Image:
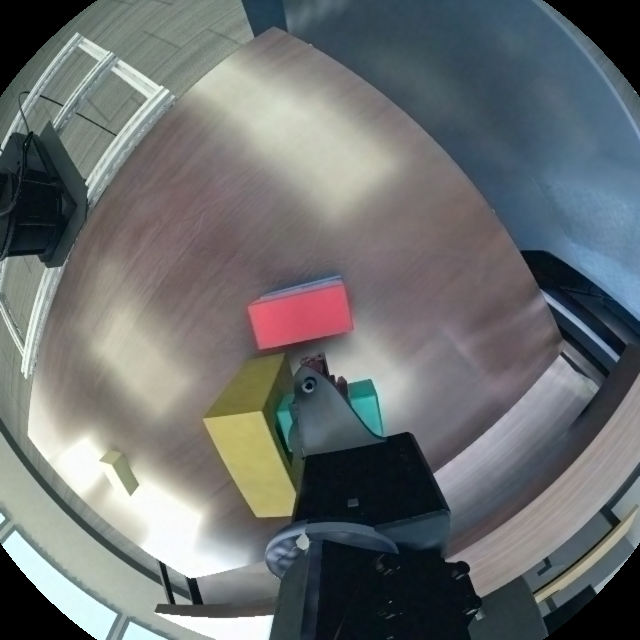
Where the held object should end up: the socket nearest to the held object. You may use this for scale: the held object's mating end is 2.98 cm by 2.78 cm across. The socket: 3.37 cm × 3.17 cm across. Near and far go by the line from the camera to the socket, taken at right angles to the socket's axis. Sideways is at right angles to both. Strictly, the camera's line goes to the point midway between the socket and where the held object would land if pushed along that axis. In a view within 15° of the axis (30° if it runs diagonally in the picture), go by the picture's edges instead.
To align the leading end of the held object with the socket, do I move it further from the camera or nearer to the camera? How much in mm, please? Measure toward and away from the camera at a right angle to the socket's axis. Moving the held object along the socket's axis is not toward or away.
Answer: Hard to tell from this view: somewhere between 7.0 mm nearer and 3.0 mm further. A closer look or another angle would help.
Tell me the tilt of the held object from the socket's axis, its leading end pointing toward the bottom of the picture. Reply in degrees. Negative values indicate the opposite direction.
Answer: -1
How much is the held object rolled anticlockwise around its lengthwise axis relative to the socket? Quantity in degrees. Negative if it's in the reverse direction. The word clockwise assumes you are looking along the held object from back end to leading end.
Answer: -6
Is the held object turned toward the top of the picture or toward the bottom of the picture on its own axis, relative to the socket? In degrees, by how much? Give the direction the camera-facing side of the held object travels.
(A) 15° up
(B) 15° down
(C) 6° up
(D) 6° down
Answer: C
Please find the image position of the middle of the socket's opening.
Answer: (286,433)
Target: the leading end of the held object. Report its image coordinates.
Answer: (286,422)
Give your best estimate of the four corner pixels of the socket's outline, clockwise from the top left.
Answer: (282,400), (296,439), (291,468), (274,426)
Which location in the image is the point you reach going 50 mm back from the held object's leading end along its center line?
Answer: (362,409)
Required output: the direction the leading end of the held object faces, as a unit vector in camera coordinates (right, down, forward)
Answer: [-0.97, 0.21, 0.08]
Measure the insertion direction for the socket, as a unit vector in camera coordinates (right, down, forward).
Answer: [-0.97, 0.23, 0.07]
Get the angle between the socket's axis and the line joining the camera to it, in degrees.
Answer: 74°
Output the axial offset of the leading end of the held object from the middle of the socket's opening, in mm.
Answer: 1.0 mm
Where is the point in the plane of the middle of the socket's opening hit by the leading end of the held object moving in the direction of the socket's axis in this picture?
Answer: (284,422)
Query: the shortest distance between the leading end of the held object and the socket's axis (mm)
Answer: 7.3 mm
